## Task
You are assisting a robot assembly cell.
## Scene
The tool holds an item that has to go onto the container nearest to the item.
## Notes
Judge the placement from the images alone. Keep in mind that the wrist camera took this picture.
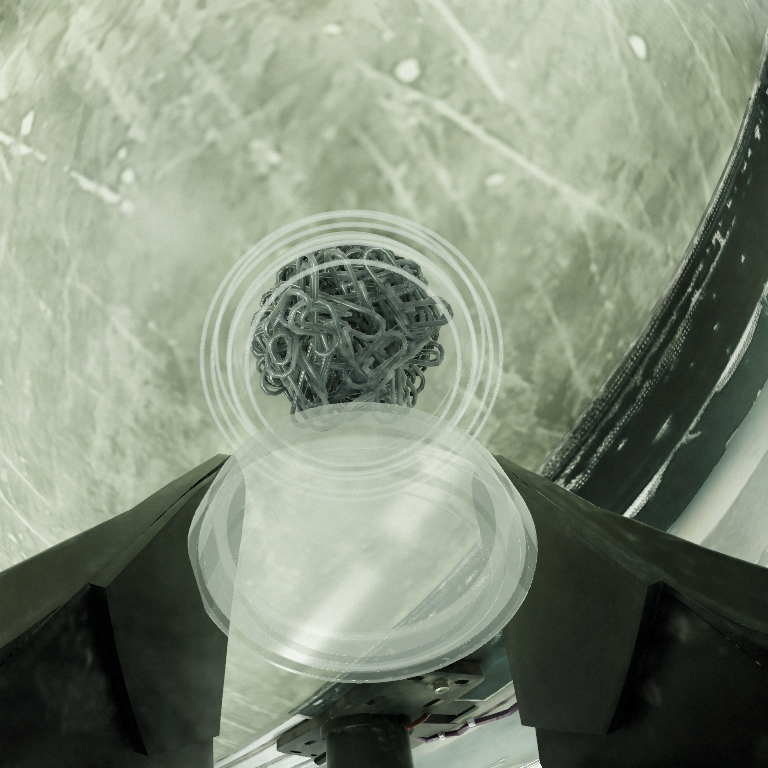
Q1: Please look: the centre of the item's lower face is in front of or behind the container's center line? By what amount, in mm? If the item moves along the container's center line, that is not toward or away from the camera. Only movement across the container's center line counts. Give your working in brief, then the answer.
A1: Leading end at (362, 550), container at (354, 373)
Gap along the axis ≈ 15.6 mm
Pushed straight on, it lands at (356, 500)
Its miss has a component of 127.1 px away from the viewer
Scale that way ≈ 4.38 px/mm
Offset = 127.1 / 4.38 = 29.0 mm
Answer: behind, 29.0 mm

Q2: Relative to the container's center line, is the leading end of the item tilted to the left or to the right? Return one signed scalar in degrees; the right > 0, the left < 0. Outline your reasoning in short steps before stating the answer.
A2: Leading end at (362, 550)
10 mm back along its center line: (363, 588)
If it were straight, that would be at (367, 590)
The difference has a component of 3.1 px to the left
At about 6.05 px/mm, that's 3.1 / 6.05 = 0.5 mm
Its back end leans asin(0.5 / 10) = 3° that way, so its leading end points to the right
Answer: 3

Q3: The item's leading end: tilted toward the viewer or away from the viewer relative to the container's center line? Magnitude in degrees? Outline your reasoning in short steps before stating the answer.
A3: If it were straight, the item would be seen about 44° from end-on
It's seen about 41° from end-on
Its back end leans 44 - 41 = 3° toward the viewer, so its leading end points away from the viewer
Answer: away, 3°
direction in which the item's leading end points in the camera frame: [-0.07, -0.28, 0.96]
